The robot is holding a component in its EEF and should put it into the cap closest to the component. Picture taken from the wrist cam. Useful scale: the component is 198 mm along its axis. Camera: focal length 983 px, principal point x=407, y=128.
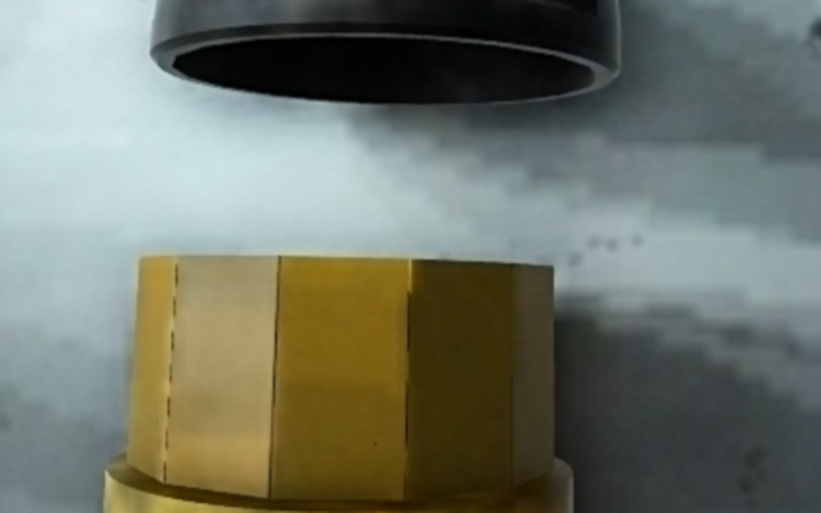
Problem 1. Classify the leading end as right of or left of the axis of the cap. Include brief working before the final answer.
Leading end at x=349, y=262, cap at x=385, y=76
Gap along the axis ≈ 21.1 mm
Pushed straight in, it lands at x=355, y=79
Its miss has a component of 30.1 px left
Scale that way ≈ 8.7 px/mm
Offset = 30.1 / 8.7 = 3.5 mm
Answer: left
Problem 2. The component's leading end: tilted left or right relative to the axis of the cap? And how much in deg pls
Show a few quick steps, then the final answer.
Leading end at x=349, y=262
20 mm back along its center line: x=344, y=444
If it were straight, that would be at x=343, y=442
The difference has a component of 1.0 px right
At about 8.98 px/mm, that's 1.0 / 8.98 = 0.1 mm
Its rear end leans asin(0.1 / 20) = 0° that way
Answer: 0°
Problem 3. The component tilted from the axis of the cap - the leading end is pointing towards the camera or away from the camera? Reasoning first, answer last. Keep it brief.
Leading end at x=349, y=262
20 mm back along its center line: x=344, y=444
If it were straight, that would be at x=343, y=442
The difference has a component of 2.3 px towards the camera
At about 1.98 px/mm, that's 2.3 / 1.98 = 1.2 mm
Its rear end leans asin(1.2 / 20) = 3° that way, so its leading end points away from the camera
Answer: away
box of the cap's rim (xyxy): [177, 36, 598, 103]
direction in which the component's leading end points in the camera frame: [0.02, -0.99, 0.16]
